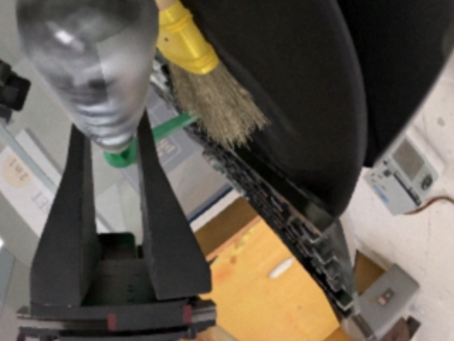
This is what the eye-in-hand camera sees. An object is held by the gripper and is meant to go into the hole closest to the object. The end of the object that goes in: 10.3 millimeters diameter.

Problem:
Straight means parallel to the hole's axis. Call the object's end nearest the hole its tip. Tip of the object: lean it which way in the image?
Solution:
Right
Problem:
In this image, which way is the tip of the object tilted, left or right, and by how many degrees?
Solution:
Left, 10.6 degrees
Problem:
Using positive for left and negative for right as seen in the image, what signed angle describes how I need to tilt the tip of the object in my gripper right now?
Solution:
-10.6°
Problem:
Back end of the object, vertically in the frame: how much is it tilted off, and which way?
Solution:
9.0°, up
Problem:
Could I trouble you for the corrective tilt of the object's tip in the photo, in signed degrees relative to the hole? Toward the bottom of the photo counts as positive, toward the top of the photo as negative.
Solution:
-9.0°
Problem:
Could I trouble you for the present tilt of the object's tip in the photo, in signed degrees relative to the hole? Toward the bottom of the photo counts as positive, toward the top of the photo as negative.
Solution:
+9.0°
